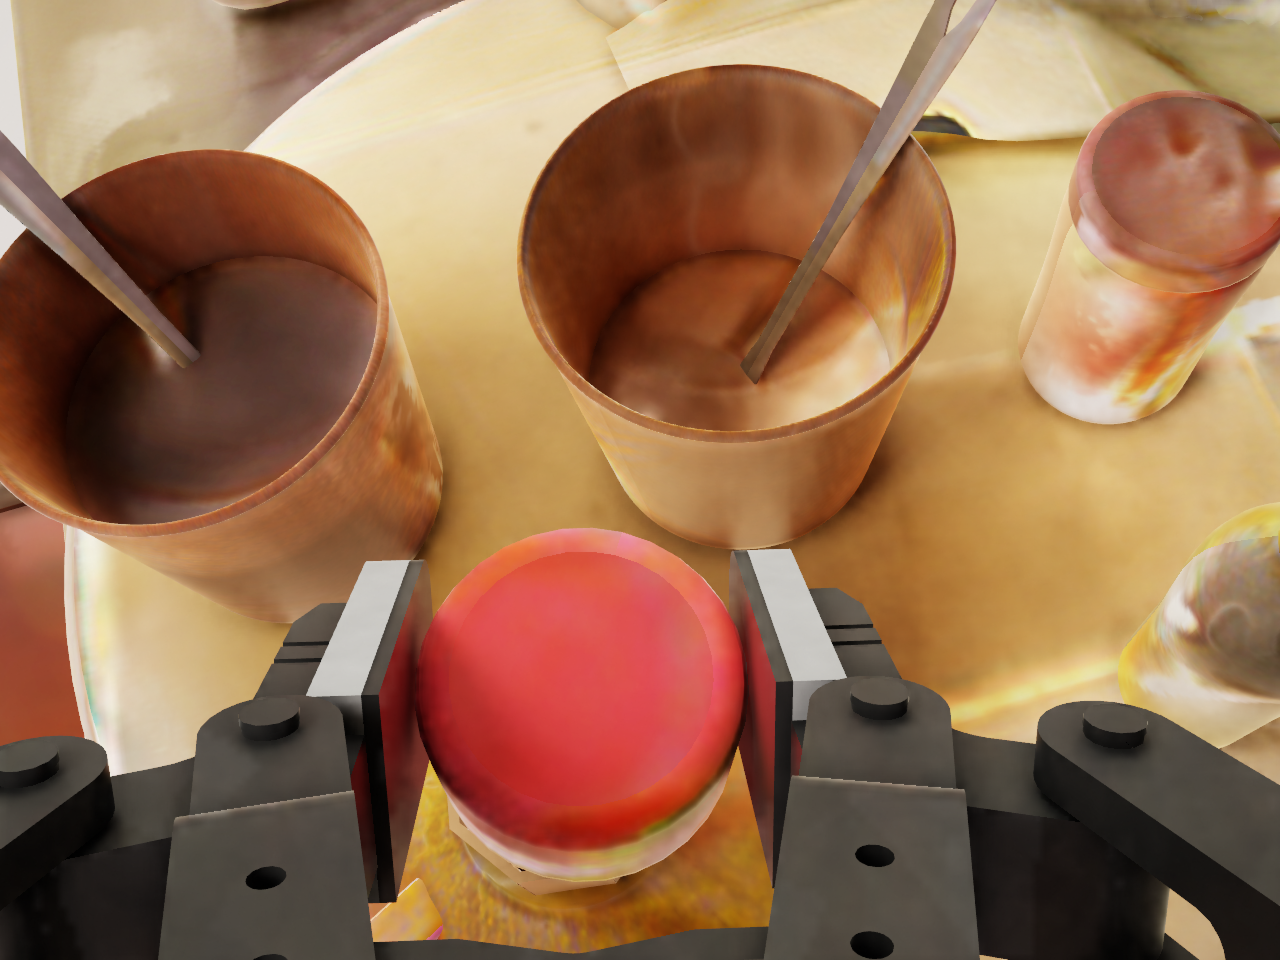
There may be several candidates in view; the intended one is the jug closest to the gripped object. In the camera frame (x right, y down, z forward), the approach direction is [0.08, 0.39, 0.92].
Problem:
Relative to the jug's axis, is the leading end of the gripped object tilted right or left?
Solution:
left
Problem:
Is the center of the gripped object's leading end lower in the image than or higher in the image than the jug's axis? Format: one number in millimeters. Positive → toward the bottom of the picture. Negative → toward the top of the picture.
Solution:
-1
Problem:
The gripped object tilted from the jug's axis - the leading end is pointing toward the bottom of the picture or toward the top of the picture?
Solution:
down
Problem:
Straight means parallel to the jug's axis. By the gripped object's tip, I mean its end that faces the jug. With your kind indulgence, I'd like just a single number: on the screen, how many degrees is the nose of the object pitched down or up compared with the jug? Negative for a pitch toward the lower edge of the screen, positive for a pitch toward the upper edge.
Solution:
-3°
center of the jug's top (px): (549, 770)
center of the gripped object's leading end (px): (585, 729)
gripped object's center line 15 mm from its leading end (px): (583, 692)
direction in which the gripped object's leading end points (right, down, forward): [-0.02, 0.44, 0.90]
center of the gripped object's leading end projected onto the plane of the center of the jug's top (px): (605, 763)
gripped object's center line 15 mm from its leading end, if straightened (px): (568, 700)
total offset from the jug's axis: 8 mm
